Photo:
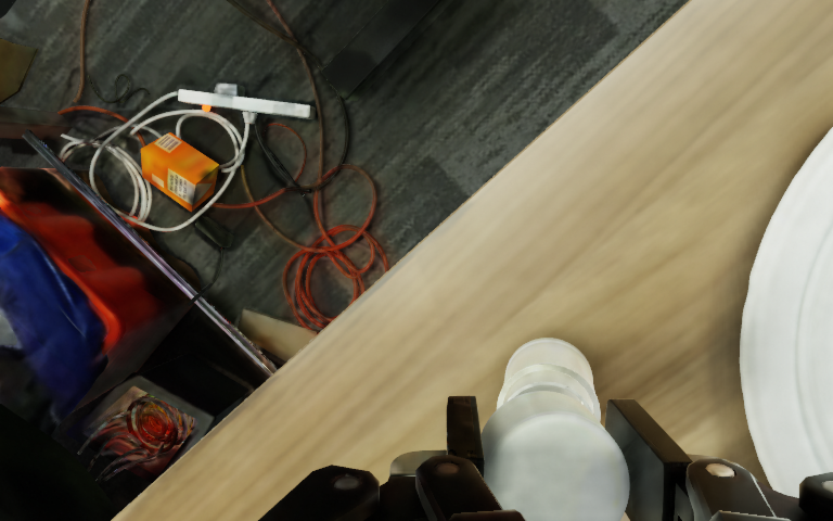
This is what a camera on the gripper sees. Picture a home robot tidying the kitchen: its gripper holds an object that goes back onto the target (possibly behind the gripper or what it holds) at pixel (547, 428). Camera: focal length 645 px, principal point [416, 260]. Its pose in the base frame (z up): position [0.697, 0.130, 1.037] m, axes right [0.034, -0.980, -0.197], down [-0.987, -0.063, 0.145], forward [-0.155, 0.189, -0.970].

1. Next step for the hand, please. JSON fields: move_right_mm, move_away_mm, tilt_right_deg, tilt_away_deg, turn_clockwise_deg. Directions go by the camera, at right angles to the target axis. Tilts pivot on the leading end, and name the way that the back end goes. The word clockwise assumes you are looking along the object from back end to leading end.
{"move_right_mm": 1.4, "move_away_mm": 8.5, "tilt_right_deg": -11, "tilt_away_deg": 5, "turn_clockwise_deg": 0}
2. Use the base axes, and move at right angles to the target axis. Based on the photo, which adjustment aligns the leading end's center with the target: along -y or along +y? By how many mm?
1.9 mm -y
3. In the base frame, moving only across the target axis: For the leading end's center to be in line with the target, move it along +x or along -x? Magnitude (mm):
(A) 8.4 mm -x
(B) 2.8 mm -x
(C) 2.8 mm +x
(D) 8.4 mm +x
A
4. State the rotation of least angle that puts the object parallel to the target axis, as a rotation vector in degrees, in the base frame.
[-11, -6, 0]
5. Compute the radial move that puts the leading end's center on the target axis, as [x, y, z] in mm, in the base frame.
[-8.4, -1.9, 0.0]
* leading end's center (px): [542, 455]
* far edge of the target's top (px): [547, 474]
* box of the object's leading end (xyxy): [477, 390, 607, 518]
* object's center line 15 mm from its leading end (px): [554, 478]
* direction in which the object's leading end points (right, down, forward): [0.01, -0.05, 1.00]
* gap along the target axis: 37.4 mm
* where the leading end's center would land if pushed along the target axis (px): [543, 401]
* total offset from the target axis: 8.6 mm
